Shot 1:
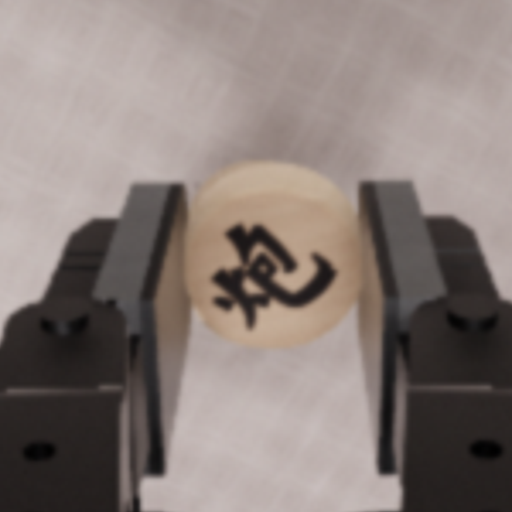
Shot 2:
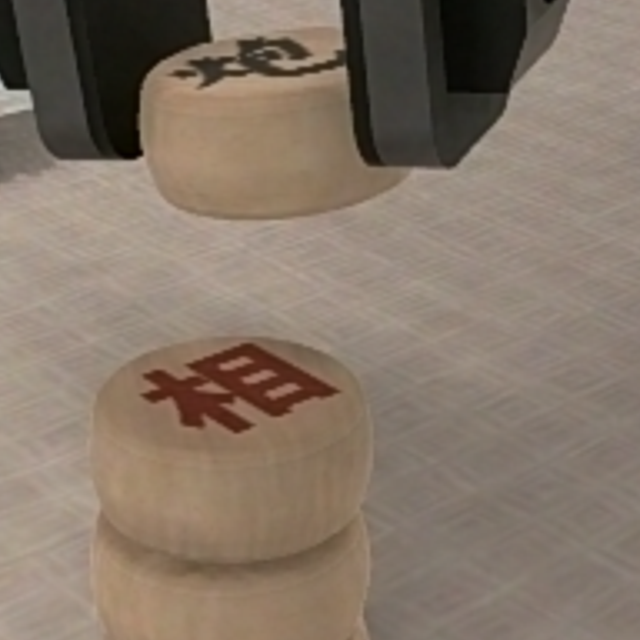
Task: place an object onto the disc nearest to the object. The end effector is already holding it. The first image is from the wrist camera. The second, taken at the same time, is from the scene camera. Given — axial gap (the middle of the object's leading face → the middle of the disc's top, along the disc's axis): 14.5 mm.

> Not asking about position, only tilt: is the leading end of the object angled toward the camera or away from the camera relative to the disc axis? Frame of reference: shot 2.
toward
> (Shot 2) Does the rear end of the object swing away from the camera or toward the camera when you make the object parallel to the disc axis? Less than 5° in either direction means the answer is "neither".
neither
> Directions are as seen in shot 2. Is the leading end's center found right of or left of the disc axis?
right
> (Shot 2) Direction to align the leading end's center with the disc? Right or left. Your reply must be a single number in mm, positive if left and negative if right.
5.7
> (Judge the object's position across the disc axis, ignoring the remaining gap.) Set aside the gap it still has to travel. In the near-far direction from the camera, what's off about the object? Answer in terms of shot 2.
It's too far from the camera.
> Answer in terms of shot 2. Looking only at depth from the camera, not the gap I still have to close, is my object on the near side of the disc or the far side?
It's on the far side.
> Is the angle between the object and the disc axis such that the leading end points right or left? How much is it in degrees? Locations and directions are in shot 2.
right, 5°
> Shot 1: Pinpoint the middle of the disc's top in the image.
(264, 283)
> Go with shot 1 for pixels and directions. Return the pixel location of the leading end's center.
(274, 239)
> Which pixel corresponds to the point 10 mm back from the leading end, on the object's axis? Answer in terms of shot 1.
(274, 270)
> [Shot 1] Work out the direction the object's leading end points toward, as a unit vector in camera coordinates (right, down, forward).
[0.02, -0.30, 0.95]
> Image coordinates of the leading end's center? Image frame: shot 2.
(288, 178)
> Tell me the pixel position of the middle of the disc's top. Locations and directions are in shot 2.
(229, 388)
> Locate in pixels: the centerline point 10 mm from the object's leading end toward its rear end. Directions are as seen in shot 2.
(275, 68)
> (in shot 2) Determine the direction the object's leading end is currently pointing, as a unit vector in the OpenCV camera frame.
[0.11, 0.92, 0.39]
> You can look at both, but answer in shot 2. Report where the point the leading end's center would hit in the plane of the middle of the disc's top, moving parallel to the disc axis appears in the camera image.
(291, 327)
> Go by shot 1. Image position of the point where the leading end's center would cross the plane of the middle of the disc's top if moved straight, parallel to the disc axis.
(265, 201)
